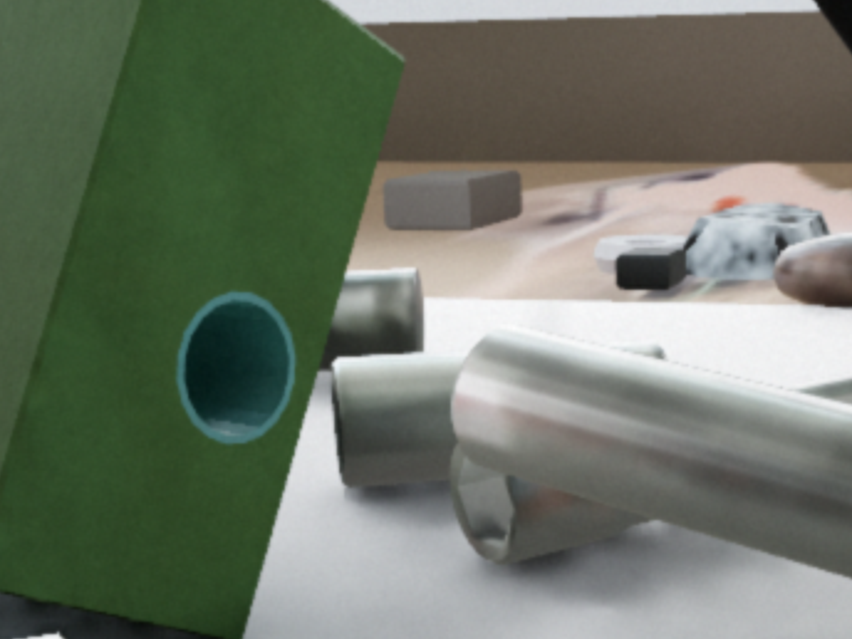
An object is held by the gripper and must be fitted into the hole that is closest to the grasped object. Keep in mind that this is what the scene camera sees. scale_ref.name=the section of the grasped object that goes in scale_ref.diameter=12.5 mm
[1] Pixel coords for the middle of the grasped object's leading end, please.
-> [486, 392]
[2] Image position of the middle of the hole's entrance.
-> [238, 368]
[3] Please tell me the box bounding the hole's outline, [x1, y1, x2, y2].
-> [184, 300, 289, 435]
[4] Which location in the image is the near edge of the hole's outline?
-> [184, 360]
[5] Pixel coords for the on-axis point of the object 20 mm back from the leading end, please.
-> [681, 445]
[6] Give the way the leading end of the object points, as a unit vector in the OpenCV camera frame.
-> [-0.82, -0.26, 0.51]
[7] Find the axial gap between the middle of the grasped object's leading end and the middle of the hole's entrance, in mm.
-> 41.1
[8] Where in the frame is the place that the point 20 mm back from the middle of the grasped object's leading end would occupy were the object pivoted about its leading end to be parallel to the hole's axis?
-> [680, 419]
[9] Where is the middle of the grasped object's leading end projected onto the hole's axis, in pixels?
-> [541, 412]
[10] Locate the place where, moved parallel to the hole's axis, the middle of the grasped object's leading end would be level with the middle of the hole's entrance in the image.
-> [177, 349]
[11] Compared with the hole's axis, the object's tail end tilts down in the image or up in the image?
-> Down
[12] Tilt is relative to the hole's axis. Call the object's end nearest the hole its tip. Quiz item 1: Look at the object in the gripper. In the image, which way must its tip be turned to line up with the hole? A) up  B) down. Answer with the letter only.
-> B
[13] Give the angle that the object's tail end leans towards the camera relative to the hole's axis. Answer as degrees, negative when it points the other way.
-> -2.7
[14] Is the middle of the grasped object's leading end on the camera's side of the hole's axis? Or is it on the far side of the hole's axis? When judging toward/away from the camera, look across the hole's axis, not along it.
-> Camera's side
